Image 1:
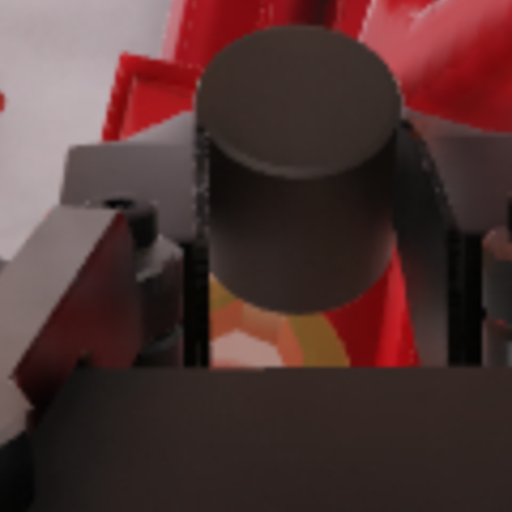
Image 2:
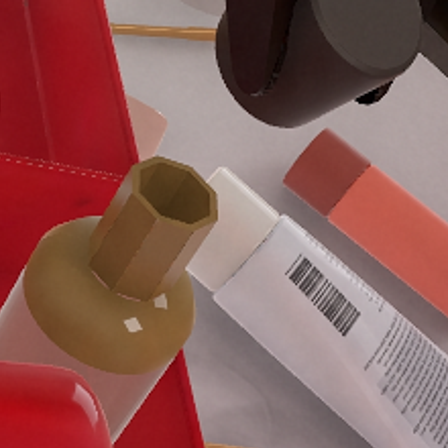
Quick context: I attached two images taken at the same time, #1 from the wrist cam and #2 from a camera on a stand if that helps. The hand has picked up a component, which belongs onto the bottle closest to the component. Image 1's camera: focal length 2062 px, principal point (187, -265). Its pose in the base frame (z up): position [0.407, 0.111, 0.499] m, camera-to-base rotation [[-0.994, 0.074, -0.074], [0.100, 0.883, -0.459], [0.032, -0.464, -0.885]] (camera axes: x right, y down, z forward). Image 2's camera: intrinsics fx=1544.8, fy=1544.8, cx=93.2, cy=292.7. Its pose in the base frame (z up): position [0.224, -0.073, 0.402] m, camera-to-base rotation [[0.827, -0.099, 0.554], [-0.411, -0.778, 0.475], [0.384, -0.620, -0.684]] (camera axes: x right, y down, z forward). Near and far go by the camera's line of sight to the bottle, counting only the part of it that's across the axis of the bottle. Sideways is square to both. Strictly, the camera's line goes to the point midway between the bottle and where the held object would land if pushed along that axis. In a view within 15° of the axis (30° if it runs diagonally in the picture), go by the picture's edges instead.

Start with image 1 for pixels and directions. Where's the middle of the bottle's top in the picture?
(245, 357)
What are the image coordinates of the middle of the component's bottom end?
(295, 237)
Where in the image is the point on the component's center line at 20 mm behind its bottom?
(298, 115)
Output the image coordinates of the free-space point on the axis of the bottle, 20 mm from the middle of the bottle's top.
(254, 323)
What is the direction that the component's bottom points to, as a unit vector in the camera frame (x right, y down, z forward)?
[0.02, 0.79, 0.61]
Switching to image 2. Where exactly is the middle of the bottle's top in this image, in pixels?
(175, 192)
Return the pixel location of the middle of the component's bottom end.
(269, 63)
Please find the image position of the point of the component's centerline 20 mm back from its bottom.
(355, 12)
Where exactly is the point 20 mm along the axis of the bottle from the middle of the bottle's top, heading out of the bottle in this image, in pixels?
(226, 111)
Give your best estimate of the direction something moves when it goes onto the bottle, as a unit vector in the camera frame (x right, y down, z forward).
[-0.38, 0.62, 0.68]
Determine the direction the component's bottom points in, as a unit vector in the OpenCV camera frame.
[-0.52, 0.24, 0.82]
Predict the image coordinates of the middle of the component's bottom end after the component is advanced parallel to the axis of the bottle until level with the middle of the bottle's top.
(170, 218)
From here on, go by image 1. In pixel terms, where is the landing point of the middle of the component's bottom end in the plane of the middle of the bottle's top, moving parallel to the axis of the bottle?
(273, 309)
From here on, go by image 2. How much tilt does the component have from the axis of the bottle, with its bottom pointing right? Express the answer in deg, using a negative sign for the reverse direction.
-19
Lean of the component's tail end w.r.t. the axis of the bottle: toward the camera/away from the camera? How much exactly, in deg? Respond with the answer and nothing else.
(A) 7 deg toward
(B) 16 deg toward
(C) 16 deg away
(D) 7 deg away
B
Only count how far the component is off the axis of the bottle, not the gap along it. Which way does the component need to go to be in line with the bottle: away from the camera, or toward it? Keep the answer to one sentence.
It needs to go away from the camera.
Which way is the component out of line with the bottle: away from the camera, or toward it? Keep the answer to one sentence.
It is out of line toward the camera.
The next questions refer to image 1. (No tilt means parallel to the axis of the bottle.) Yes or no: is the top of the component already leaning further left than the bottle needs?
yes
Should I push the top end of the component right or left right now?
Right
